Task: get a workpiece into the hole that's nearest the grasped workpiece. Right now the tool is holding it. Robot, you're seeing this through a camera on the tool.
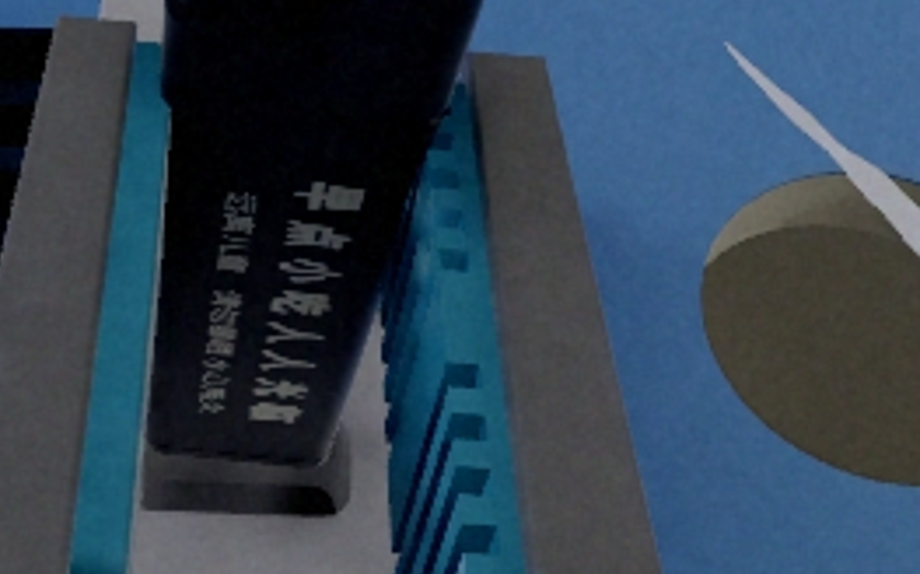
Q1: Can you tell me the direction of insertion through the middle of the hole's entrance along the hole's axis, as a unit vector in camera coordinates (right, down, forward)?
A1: [0.02, 0.47, 0.88]
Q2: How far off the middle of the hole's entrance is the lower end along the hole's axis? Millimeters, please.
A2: 3.4 mm
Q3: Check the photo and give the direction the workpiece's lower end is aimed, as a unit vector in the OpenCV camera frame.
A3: [-0.05, 0.44, 0.89]
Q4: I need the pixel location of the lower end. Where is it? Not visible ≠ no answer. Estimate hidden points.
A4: [236, 417]
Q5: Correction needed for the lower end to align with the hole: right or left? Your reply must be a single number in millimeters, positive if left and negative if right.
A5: -0.2
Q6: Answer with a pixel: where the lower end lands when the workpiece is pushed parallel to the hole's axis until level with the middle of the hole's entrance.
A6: [236, 431]
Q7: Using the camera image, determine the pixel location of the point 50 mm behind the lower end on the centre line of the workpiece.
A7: [288, 150]
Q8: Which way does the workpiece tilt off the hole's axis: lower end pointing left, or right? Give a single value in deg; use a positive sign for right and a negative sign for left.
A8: -4
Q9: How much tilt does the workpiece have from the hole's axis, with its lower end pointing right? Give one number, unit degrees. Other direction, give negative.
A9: -4
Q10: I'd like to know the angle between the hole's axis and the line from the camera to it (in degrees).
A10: 25°
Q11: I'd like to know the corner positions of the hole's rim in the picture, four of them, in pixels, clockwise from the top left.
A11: [130, 382], [351, 389], [351, 518], [120, 510]
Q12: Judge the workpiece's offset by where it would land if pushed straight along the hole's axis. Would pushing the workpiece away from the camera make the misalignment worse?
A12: Yes
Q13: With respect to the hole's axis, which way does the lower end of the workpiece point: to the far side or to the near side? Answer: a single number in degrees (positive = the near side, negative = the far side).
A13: -1
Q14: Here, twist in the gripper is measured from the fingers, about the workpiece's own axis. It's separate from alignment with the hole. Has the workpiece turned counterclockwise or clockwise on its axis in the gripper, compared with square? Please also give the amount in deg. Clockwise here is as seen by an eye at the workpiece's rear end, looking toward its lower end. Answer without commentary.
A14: clockwise, 1°
